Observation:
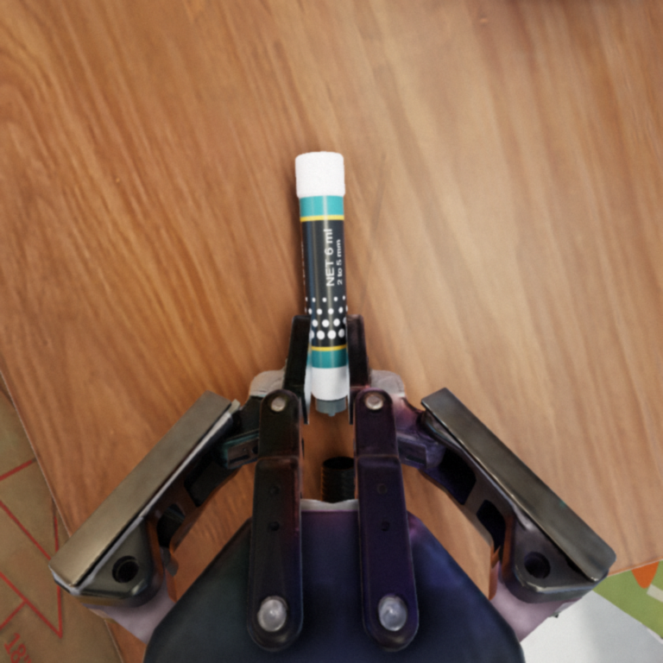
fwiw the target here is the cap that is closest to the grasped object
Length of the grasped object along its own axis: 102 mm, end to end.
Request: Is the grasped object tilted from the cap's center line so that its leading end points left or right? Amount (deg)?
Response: 0°
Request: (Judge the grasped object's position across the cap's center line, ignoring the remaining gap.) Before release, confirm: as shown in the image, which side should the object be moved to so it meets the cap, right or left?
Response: Right
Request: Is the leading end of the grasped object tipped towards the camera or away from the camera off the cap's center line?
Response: away
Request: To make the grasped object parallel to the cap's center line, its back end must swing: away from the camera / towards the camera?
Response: away
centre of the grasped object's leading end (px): (331, 416)
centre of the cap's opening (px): (339, 463)
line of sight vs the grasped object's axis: 68°
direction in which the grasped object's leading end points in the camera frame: [0.05, 0.98, 0.19]
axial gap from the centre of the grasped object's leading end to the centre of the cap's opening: 2.00 cm
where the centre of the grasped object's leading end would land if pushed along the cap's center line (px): (333, 462)
